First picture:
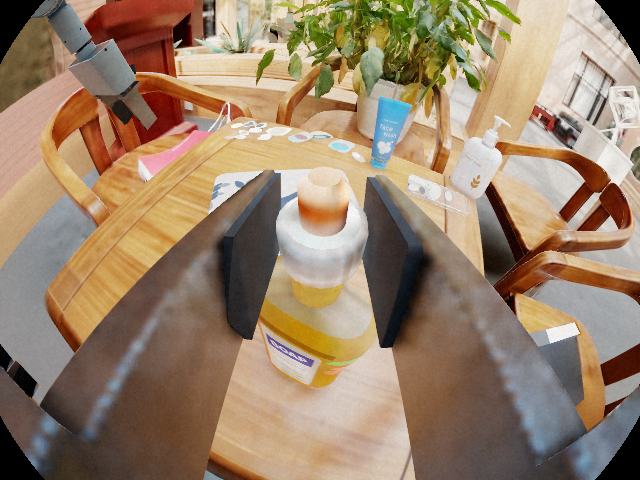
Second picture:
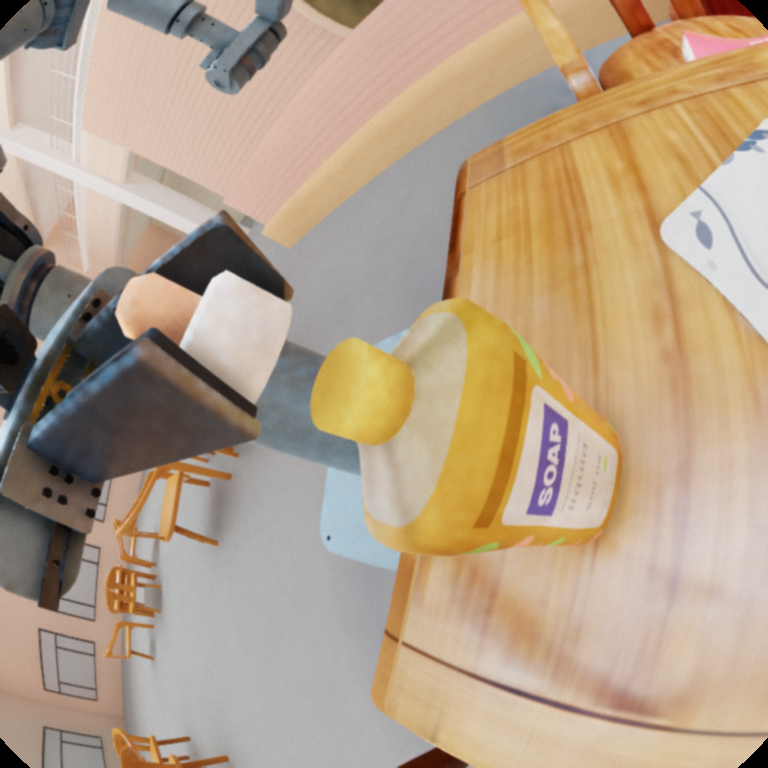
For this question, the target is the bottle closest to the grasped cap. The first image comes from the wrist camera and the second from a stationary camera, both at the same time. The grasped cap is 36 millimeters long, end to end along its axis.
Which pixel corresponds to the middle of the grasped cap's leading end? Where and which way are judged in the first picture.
[321, 252]
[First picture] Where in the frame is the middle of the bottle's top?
[319, 269]
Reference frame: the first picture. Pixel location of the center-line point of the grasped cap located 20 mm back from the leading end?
[322, 216]
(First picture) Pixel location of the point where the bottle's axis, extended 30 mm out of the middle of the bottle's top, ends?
[328, 223]
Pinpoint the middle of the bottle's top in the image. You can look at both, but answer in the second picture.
[336, 383]
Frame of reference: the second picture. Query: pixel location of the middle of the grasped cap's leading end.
[259, 361]
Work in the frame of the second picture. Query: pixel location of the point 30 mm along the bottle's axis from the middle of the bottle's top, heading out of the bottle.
[226, 337]
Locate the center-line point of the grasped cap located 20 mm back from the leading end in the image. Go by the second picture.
[184, 326]
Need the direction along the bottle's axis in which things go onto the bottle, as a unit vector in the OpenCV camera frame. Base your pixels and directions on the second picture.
[0.74, 0.33, 0.59]
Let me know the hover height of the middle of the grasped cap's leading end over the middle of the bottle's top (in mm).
19.4 mm
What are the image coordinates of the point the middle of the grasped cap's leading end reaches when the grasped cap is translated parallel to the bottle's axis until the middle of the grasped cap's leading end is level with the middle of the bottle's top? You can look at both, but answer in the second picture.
[325, 387]
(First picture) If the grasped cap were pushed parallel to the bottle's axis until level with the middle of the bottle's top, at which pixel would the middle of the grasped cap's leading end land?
[316, 278]
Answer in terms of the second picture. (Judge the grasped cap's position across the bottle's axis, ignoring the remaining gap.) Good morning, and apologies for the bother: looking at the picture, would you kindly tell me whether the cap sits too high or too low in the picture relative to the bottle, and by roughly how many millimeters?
Too low, by 2.2 mm
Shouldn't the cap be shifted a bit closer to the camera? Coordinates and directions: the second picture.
Yes
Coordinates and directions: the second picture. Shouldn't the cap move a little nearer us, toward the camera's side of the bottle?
Yes
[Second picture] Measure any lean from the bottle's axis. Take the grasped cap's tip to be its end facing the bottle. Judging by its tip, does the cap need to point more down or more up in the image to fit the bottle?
up
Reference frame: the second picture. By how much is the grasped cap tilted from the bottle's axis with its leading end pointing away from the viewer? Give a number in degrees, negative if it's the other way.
-5
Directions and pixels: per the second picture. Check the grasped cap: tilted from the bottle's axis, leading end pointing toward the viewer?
Yes
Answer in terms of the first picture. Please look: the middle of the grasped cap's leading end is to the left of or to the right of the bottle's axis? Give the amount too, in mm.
Left, 0.6 mm
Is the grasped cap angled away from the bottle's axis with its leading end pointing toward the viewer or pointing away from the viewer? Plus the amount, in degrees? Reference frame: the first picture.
Away, 3 deg
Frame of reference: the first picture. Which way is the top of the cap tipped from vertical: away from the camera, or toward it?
toward
